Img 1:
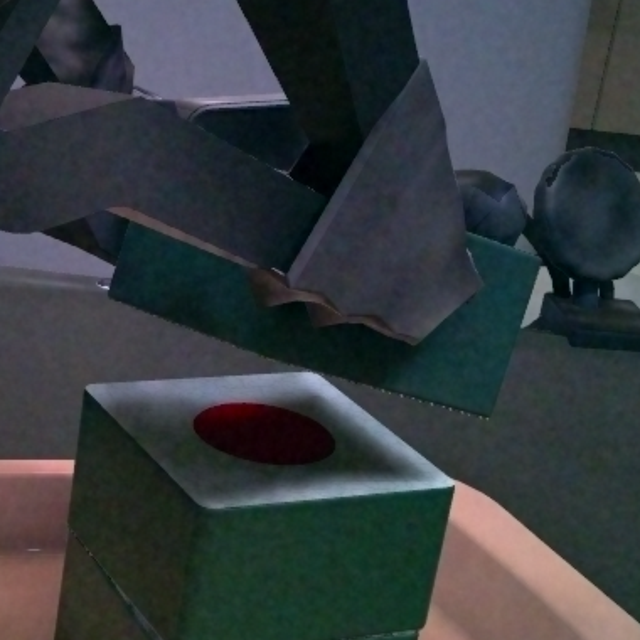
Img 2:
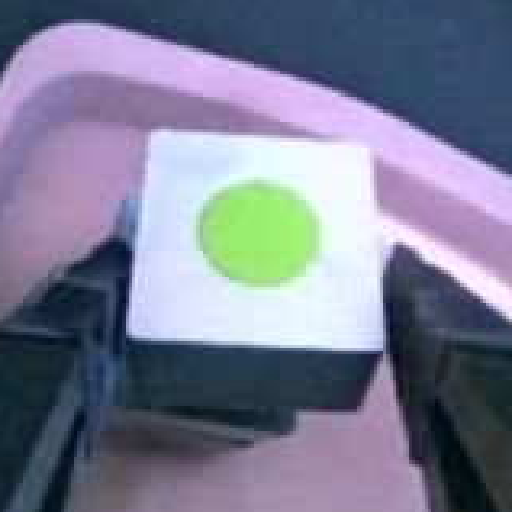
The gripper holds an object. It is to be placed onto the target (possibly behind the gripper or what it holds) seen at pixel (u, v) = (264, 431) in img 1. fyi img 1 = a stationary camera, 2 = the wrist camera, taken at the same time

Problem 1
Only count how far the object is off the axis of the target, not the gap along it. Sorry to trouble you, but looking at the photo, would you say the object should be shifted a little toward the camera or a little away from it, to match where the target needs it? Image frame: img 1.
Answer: away
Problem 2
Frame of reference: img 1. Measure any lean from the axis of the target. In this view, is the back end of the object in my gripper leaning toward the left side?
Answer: No
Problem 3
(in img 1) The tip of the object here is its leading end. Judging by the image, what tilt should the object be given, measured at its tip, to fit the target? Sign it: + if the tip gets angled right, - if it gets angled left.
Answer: 8°
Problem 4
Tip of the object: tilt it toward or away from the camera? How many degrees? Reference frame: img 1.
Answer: Away, 18°
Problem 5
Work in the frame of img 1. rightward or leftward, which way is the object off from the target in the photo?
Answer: rightward
